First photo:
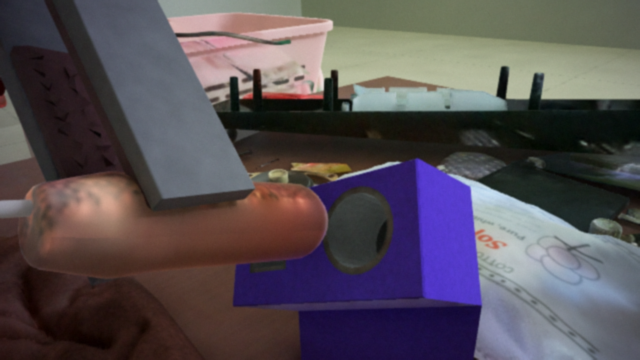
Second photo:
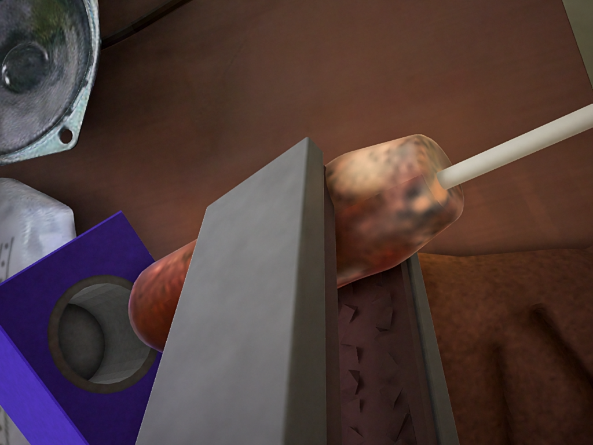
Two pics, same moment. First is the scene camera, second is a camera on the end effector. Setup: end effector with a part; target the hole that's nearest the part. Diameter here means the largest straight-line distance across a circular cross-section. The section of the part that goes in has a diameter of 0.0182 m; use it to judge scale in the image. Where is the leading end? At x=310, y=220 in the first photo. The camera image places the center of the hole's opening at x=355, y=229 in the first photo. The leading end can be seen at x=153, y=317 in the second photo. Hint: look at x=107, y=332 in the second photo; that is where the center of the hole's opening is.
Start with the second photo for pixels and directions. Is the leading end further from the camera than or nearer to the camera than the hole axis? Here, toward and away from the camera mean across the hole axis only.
further
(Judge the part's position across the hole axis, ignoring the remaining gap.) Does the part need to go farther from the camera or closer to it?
Closer to the camera, by 0.9 mm.
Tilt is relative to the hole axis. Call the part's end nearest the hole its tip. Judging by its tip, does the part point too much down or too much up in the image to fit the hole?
down
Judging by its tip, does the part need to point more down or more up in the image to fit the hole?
up
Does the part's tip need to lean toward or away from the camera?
It needs to lean away from the camera.
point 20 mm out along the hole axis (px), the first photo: x=306, y=215
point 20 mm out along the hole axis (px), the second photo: x=154, y=318
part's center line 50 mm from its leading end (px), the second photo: x=366, y=215
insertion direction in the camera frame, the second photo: [-0.67, 0.27, 0.69]
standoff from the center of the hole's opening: 1.83 cm
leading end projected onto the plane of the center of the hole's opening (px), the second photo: x=111, y=330
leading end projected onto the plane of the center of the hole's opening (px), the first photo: x=355, y=232
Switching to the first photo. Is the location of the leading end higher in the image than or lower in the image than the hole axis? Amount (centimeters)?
lower, 0.09 cm
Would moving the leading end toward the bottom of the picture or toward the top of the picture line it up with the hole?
up
